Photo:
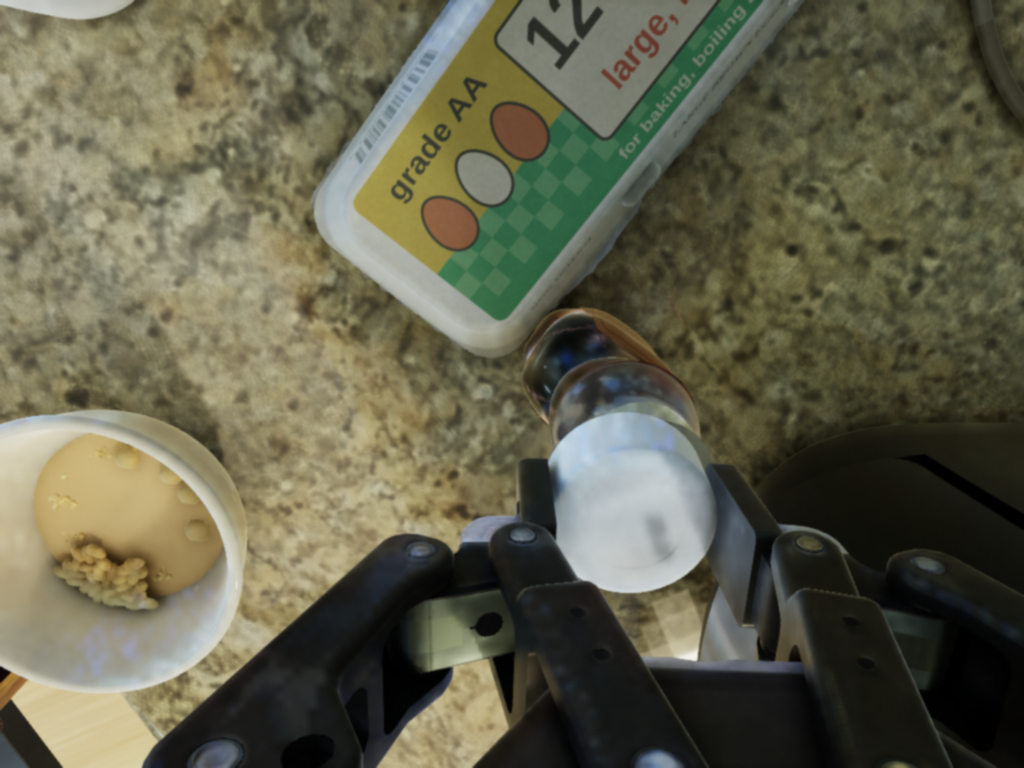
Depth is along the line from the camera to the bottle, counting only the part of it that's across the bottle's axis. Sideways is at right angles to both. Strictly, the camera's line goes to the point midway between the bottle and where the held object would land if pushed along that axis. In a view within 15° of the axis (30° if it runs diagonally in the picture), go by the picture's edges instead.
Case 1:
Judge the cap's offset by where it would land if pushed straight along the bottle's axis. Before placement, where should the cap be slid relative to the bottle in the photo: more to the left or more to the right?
It should be slid more to the right.
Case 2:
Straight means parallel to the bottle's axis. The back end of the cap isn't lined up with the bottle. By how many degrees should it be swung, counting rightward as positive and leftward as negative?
+4°
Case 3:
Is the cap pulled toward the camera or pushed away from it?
pulled
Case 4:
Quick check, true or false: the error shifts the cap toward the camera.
True
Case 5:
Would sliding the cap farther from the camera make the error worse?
No
